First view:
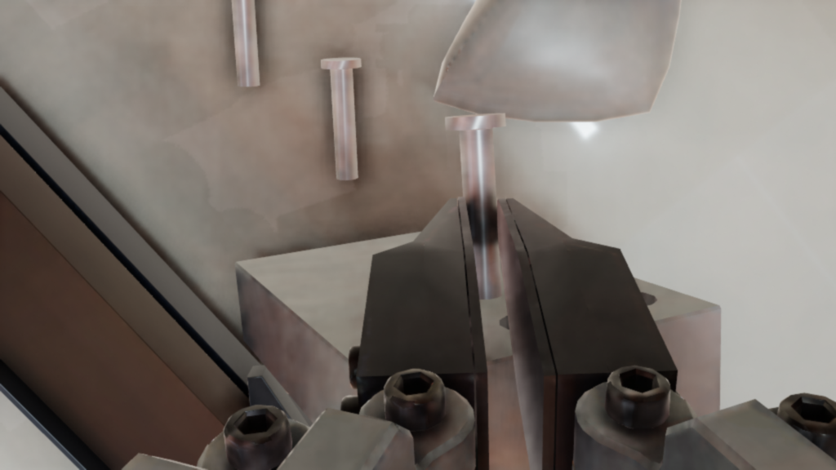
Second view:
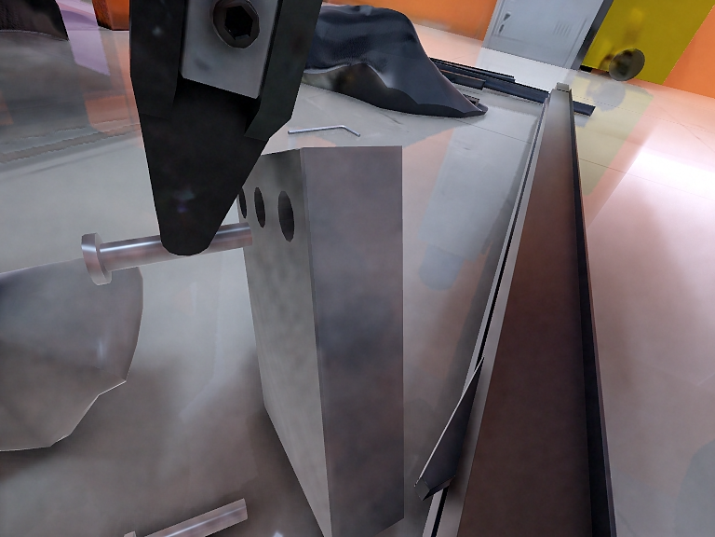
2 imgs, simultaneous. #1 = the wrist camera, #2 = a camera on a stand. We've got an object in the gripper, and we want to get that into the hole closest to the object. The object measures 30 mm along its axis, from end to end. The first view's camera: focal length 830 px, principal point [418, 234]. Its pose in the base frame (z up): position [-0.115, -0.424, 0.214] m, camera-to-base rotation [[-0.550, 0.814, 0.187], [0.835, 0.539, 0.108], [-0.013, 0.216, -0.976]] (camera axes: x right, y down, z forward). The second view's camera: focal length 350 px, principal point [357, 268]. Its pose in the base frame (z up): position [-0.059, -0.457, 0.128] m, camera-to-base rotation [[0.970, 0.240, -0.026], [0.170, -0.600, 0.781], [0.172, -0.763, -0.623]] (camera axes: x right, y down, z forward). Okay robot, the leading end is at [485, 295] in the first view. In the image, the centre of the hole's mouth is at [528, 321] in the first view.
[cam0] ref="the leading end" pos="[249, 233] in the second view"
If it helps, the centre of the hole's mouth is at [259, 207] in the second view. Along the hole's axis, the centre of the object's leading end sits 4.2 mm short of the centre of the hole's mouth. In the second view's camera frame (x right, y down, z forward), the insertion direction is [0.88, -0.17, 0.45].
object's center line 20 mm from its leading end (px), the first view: [478, 176]
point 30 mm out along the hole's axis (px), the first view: [521, 140]
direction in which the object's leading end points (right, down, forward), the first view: [0.07, 0.98, 0.17]
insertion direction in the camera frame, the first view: [0.07, 0.97, 0.21]
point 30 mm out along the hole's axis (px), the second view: [111, 221]
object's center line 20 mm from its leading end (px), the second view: [150, 250]
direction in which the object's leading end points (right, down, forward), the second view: [0.88, -0.21, 0.42]
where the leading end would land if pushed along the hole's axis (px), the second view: [267, 231]
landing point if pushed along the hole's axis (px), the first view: [486, 319]

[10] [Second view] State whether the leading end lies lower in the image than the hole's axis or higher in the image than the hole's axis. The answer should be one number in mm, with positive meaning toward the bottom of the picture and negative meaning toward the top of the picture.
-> 5.7

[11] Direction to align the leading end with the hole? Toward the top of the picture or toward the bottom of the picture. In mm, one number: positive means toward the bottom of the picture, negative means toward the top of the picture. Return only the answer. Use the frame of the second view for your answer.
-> -5.7

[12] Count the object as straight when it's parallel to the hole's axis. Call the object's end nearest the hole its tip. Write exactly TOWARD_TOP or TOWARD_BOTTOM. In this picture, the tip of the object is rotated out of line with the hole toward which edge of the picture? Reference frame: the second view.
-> TOWARD_TOP

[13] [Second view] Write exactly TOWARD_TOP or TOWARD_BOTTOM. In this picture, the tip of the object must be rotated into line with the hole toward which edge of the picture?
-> TOWARD_BOTTOM

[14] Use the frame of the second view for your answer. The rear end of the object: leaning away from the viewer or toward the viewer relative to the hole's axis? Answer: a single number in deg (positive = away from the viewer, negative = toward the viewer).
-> 1.3

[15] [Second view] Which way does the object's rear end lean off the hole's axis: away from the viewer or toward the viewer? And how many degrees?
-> away, 1.3°

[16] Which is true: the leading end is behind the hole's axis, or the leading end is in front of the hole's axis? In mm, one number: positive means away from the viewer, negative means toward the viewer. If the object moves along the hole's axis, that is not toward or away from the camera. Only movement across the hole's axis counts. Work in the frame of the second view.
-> -4.4

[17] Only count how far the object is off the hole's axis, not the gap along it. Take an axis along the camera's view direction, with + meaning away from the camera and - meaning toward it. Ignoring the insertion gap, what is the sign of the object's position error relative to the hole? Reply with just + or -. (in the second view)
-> -

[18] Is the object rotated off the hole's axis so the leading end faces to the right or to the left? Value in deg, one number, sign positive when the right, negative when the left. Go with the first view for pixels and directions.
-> 0.5
